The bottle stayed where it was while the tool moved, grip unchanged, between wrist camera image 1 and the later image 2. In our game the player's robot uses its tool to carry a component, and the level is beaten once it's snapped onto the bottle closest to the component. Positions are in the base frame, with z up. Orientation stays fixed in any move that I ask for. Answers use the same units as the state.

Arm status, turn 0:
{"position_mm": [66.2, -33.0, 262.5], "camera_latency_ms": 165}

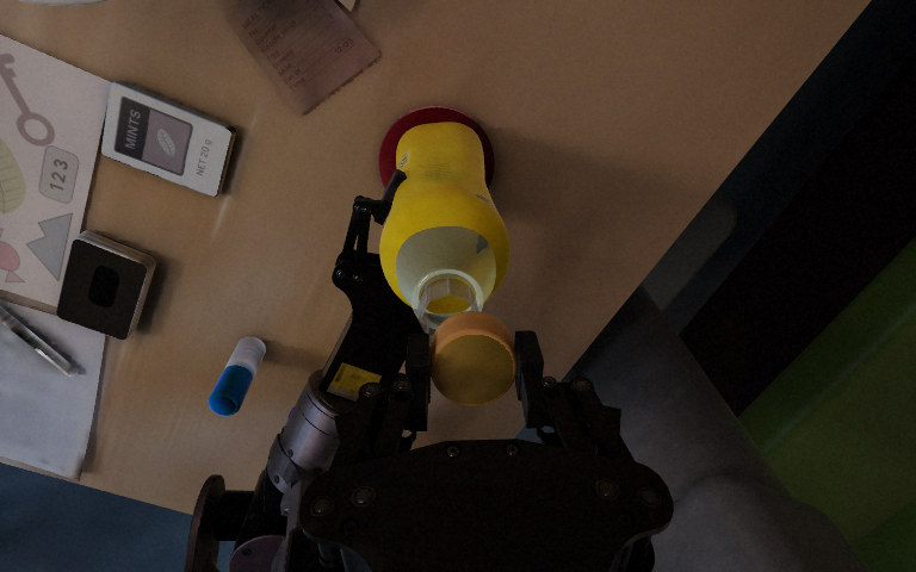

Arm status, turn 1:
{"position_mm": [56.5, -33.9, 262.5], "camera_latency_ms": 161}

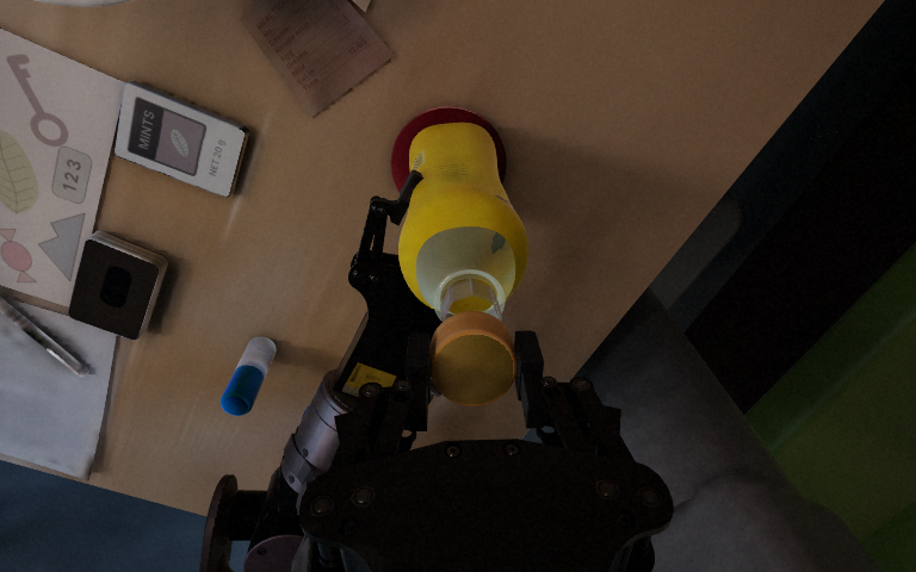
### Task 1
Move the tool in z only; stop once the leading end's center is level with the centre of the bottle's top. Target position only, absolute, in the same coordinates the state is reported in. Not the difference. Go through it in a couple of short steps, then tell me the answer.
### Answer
Now at [56.5, -33.9, 262.5]
Move by [0.0, 0.0, -26.3]
x: 56.5 + 0.0 = 56.5
y: -33.9 + 0.0 = -33.9
z: 262.5 - 26.3 = 236.2
Answer: [56.5, -33.9, 236.2]

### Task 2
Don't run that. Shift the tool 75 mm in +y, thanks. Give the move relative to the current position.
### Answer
[0.0, 75.0, 0.0]

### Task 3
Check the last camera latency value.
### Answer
161 ms
